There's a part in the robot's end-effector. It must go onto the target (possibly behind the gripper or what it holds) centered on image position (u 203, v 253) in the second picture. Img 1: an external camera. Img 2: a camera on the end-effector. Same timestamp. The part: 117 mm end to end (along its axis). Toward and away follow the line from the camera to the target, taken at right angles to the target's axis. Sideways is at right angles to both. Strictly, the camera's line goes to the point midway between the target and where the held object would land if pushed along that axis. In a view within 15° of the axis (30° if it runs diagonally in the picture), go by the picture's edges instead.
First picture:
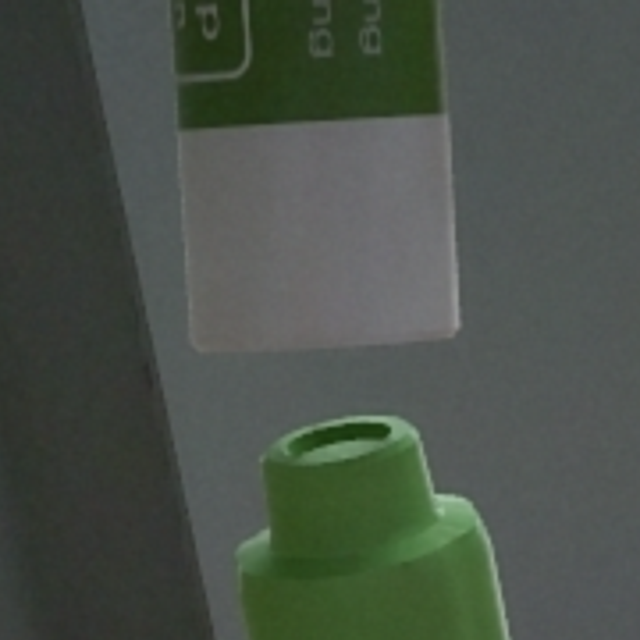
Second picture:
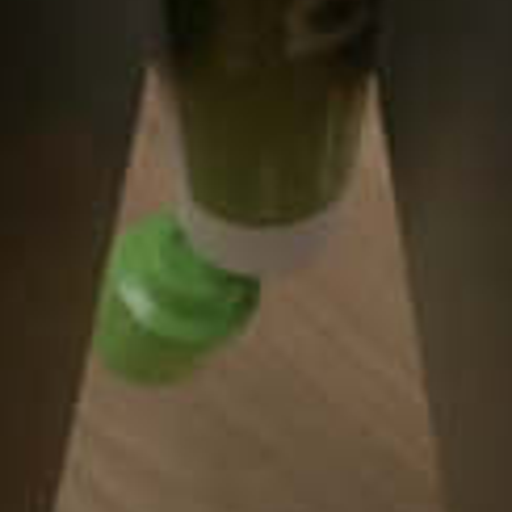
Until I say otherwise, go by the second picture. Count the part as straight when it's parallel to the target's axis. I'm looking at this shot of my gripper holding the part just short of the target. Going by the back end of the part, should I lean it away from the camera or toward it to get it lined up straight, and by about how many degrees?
Away from the camera, 8°
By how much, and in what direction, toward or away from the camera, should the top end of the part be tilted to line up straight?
8° away from the camera
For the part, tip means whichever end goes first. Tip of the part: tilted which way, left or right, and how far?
13° to the right
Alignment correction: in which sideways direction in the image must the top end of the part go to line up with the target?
Right
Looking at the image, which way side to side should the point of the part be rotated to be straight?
Left
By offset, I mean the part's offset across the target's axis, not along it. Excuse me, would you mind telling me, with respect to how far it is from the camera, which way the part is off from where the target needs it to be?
Too far from the camera
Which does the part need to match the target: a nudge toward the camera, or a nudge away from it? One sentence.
It needs a nudge toward the camera.
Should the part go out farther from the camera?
No
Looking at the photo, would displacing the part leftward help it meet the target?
Yes
